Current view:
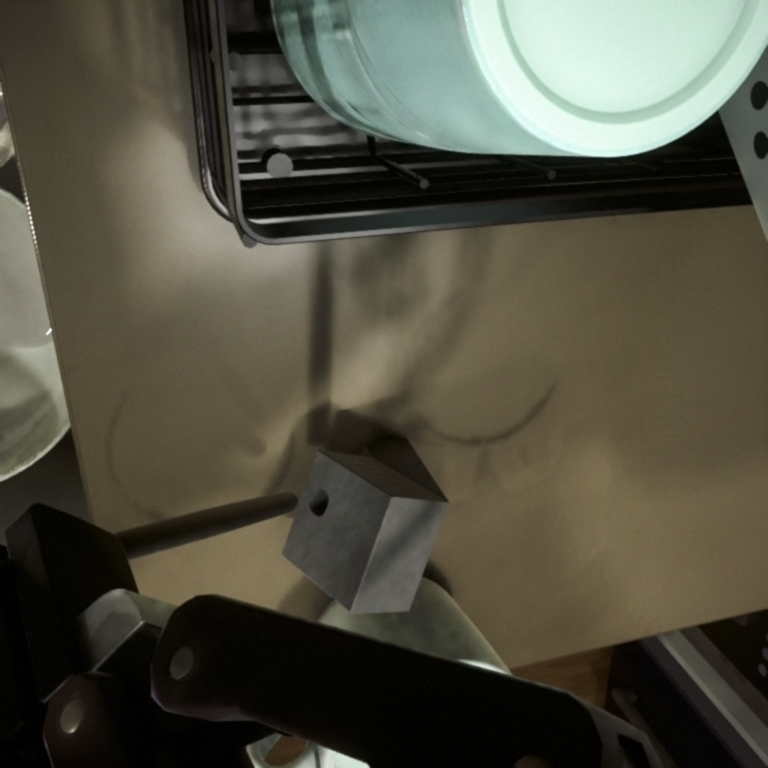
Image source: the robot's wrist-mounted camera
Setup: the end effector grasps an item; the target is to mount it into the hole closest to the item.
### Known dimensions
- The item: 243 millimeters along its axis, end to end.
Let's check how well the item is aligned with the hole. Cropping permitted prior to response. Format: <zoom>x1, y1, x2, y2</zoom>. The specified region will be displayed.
<zoom>210, 440, 340, 570</zoom>
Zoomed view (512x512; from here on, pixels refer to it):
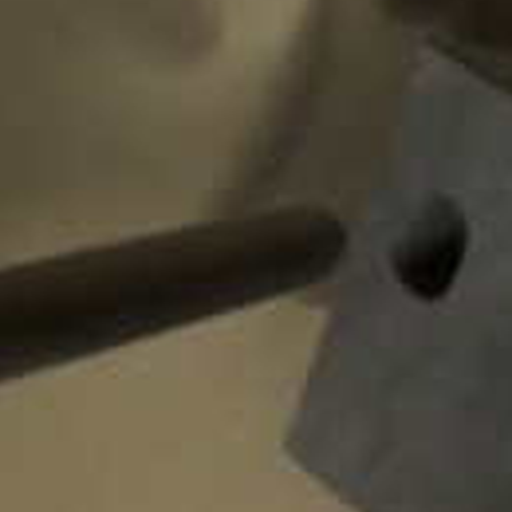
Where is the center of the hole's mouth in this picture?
(428, 244)
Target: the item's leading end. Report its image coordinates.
(309, 241)
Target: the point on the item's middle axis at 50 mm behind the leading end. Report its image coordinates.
(143, 286)
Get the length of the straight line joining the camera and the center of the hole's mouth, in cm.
30.5 cm
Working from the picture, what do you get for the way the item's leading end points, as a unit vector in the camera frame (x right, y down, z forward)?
[0.15, 0.08, 0.99]
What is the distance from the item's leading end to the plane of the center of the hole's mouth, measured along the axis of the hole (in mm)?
9.4 mm
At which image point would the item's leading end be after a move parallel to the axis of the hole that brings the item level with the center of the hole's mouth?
(382, 247)
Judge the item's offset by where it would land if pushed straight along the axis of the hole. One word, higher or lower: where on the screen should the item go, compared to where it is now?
higher
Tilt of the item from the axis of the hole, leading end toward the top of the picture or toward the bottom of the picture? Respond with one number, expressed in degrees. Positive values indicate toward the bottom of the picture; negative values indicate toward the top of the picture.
-5
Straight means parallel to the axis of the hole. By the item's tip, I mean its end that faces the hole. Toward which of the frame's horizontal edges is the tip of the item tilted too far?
Toward the top edge
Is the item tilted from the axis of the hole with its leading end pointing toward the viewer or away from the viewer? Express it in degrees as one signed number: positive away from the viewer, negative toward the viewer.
36
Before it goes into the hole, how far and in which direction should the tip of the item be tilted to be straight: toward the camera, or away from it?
36° toward the camera
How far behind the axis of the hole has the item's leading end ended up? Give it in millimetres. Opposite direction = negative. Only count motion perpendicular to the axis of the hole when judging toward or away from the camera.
6.9
